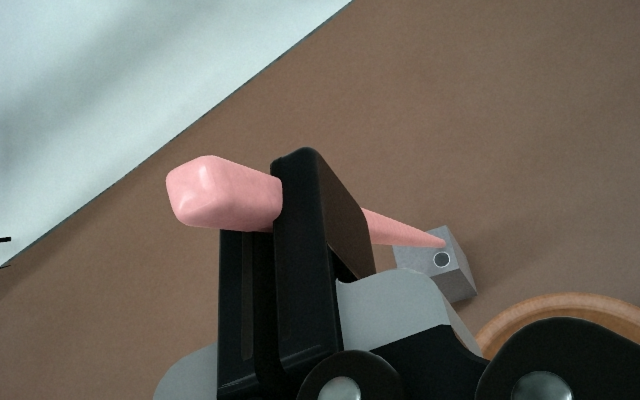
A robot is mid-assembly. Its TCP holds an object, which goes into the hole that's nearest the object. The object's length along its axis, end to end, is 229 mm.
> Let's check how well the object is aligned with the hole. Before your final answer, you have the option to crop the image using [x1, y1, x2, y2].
[400, 200, 500, 300]
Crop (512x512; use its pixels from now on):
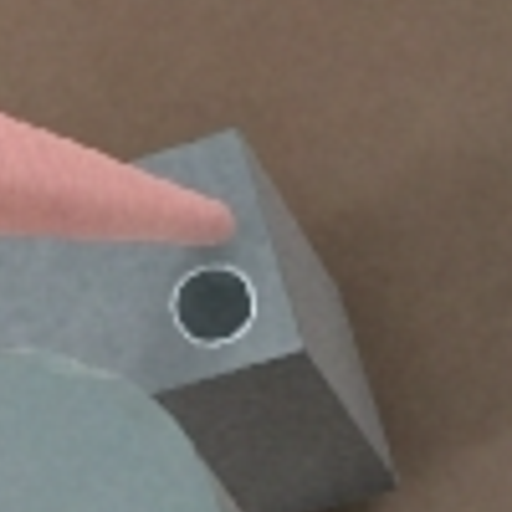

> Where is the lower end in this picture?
(216, 224)

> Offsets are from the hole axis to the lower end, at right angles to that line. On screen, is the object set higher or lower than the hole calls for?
higher

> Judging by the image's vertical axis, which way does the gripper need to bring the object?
Down

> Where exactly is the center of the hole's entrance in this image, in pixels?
(213, 304)

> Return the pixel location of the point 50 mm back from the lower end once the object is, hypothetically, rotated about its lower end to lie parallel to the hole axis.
(89, 41)

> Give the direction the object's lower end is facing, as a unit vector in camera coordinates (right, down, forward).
[0.33, 0.10, 0.94]

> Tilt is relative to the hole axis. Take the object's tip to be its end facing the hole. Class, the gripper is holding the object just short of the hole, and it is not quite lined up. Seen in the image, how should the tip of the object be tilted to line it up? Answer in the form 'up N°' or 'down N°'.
down 16°

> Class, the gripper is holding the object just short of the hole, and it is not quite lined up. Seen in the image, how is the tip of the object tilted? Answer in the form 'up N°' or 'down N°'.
up 16°

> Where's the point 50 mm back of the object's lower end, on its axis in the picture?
(137, 206)

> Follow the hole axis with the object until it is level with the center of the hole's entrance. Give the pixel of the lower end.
(223, 233)
